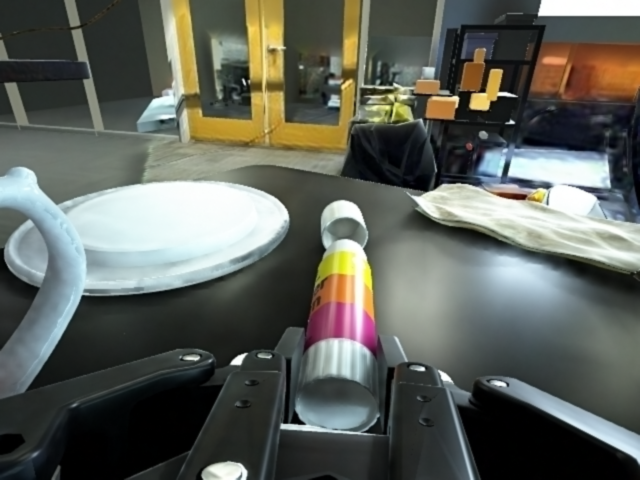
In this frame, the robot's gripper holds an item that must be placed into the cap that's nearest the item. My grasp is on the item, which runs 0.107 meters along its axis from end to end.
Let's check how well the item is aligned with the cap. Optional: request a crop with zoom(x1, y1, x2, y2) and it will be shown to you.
zoom(260, 160, 450, 350)
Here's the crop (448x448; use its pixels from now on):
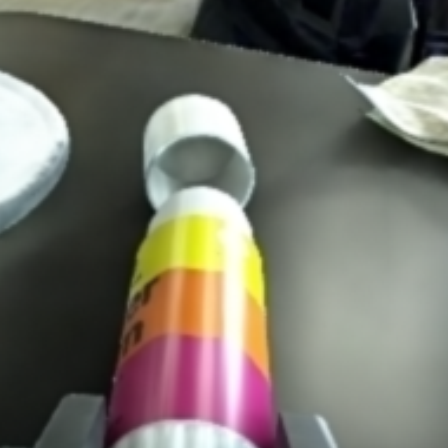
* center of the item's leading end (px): (200, 228)
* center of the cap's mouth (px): (199, 181)
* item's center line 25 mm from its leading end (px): (197, 280)
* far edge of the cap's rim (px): (207, 225)
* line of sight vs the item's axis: 29°
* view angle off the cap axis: 26°
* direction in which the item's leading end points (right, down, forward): [0.09, -0.44, 0.89]
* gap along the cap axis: 24.0 mm
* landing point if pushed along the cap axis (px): (193, 186)

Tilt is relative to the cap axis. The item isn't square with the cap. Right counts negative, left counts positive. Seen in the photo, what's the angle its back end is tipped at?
6°

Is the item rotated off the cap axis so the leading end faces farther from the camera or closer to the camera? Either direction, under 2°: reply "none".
none
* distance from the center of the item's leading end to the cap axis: 2.4 mm
